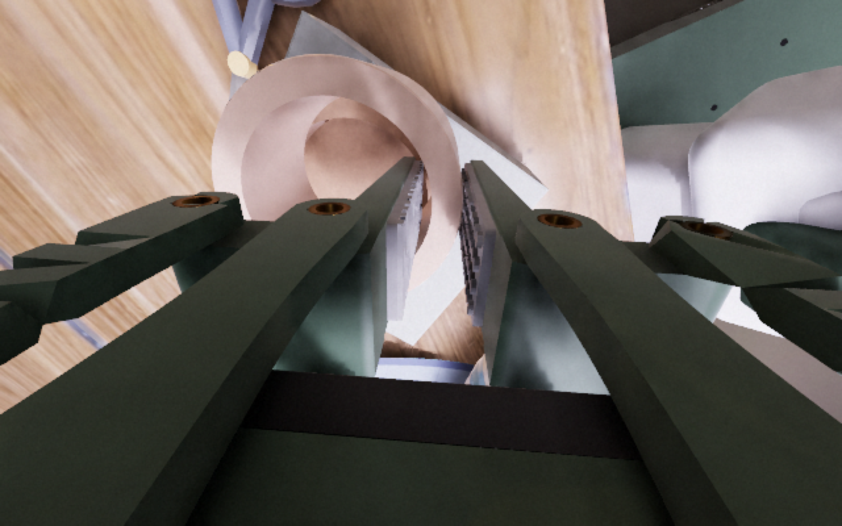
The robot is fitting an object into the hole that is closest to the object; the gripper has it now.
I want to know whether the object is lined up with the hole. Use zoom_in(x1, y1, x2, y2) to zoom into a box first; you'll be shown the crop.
zoom_in(140, 0, 570, 430)
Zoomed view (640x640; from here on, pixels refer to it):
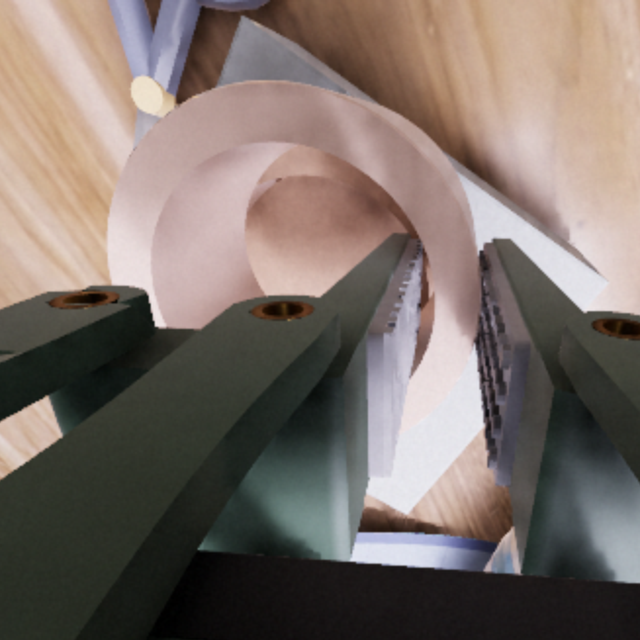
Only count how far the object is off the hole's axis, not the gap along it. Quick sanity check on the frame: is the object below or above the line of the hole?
Above
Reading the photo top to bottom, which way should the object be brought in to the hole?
Toward the bottom
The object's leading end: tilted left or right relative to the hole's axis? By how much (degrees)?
0 deg
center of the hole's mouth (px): [316, 298]
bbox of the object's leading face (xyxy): [213, 96, 475, 368]
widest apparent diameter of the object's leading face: 279 px
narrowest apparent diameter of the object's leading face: 253 px
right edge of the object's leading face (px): [475, 252]
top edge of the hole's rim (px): [303, 175]
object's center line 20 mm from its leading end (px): [327, 266]
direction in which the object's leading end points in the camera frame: [0.08, -0.48, 0.88]
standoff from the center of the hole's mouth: 19.6 mm
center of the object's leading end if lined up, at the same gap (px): [301, 317]
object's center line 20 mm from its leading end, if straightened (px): [327, 266]
